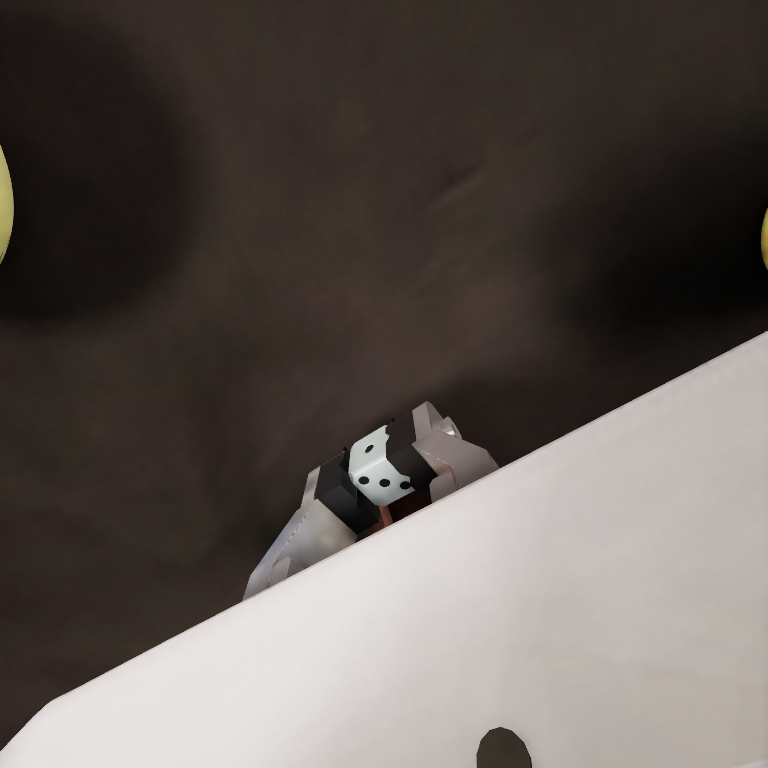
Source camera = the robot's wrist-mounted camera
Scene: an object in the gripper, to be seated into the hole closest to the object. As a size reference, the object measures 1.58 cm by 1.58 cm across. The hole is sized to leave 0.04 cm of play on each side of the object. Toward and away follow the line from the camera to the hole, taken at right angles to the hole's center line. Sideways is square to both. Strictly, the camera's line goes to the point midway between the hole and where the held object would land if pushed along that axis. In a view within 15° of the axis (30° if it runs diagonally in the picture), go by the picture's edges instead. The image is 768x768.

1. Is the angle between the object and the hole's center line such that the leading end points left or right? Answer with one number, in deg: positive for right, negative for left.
0
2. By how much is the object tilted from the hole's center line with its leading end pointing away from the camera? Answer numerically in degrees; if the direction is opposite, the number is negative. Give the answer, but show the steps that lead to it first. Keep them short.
If it were straight, the object would be seen about 38° from end-on
It's seen about 55° from end-on
Its tail end leans 55 - 38 = 17° away from the camera, so its leading end points towards the camera
Answer: -17
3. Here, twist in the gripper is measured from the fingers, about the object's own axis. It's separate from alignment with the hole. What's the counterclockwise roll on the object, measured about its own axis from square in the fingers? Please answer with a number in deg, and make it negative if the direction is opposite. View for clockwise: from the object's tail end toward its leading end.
-1
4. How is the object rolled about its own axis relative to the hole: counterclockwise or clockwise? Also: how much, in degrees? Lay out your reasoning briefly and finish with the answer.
Across its leading end, its midline runs from [378, 492] to [421, 469]
Matched to the hole, that would run from [379, 495] to [420, 467]
So it's rolled about 9° clockwise
Answer: Clockwise, 9 degrees
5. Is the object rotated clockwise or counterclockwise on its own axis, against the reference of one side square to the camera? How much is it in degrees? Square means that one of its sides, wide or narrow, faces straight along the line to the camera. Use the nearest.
Clockwise, 26 degrees
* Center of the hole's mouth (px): [401, 495]
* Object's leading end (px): [399, 481]
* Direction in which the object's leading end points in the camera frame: [0.58, 0.71, 0.39]
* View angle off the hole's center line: 37 degrees
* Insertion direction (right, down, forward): [0.45, 0.62, 0.64]
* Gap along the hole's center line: 5.8 mm
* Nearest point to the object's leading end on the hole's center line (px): [393, 487]
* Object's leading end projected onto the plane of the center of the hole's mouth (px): [407, 489]
